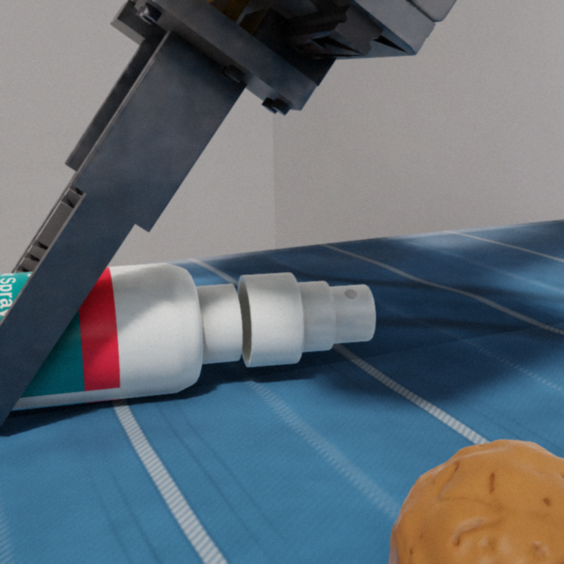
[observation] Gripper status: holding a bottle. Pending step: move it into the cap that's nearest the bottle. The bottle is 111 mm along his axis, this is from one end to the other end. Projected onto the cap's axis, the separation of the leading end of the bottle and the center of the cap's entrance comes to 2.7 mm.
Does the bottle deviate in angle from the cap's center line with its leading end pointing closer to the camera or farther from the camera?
farther
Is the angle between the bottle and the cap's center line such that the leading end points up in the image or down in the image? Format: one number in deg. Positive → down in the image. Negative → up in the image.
-1
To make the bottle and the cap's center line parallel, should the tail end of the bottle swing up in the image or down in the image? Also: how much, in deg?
1 deg up
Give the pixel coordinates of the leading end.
(234, 322)
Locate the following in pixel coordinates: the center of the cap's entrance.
(244, 321)
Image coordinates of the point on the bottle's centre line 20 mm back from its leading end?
(159, 328)
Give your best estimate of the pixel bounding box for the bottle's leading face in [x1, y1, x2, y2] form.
[226, 283, 242, 360]
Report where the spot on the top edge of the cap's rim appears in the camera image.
(241, 280)
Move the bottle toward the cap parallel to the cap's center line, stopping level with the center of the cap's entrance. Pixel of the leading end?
(244, 321)
